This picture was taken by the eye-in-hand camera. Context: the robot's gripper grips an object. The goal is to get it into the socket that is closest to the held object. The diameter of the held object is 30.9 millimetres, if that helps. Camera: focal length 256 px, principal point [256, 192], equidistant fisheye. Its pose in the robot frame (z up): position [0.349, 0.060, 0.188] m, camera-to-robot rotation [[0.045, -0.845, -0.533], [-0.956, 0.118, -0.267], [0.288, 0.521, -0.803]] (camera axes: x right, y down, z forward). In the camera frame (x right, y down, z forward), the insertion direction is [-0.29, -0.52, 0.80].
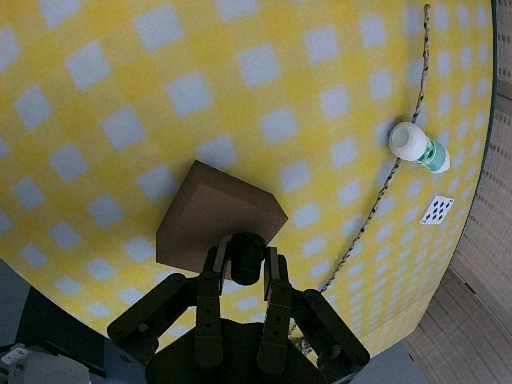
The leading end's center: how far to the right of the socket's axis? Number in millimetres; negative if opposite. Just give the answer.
10.0
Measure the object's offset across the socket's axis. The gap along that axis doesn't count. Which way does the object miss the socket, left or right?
right
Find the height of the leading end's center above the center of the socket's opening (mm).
9.5
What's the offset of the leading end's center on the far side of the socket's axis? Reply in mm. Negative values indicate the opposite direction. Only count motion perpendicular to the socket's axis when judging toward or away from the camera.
-6.4
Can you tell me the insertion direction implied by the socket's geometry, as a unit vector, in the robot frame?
[0.00, 0.00, -1.00]
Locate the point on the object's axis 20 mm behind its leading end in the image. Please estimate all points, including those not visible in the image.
[246, 264]
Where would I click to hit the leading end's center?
[247, 246]
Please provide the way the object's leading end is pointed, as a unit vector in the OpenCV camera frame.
[0.04, -0.51, 0.86]
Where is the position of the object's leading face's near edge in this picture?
[243, 231]
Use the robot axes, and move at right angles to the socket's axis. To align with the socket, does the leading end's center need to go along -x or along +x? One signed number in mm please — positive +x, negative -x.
-8.7
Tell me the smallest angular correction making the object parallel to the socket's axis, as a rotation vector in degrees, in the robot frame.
[19, -2, 0]
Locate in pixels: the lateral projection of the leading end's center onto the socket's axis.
[237, 255]
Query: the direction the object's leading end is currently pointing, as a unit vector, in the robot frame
[-0.03, -0.33, -0.94]
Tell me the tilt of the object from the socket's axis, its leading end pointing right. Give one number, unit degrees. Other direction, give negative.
18
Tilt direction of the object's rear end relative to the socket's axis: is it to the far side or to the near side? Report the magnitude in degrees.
7 degrees to the near side
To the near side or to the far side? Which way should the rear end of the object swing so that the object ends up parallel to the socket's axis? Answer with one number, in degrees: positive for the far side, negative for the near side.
7
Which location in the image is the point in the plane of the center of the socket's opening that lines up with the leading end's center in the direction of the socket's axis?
[244, 238]
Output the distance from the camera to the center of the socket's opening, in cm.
21.5 cm
